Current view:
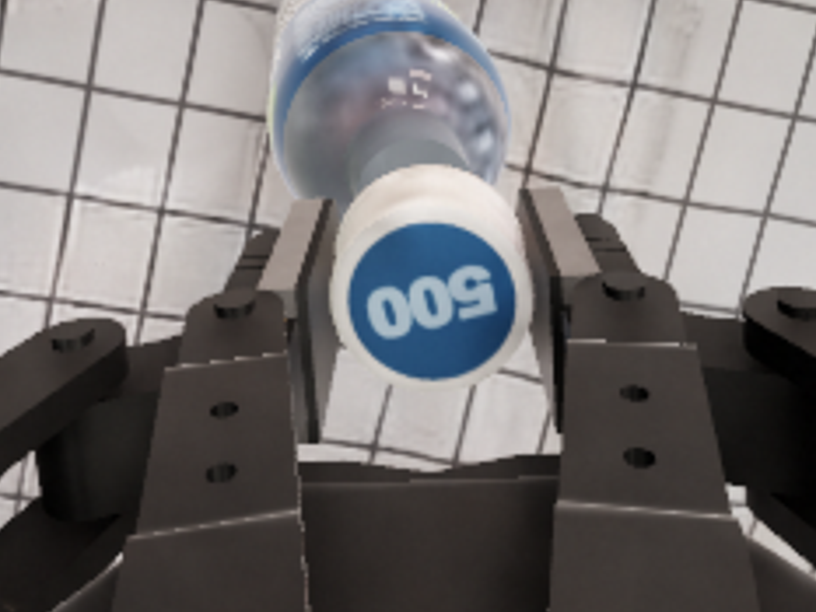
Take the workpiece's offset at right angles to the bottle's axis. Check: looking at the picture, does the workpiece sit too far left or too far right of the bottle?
Too far left
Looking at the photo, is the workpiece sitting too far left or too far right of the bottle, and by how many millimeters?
Too far left, 1.3 mm
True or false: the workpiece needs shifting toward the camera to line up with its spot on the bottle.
False
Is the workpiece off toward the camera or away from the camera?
toward the camera
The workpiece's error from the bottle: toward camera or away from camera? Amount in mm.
Toward camera, 5.5 mm.
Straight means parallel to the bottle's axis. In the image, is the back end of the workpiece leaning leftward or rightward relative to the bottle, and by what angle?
Leftward, 6°
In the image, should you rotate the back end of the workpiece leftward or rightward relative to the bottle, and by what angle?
Rightward, 6°
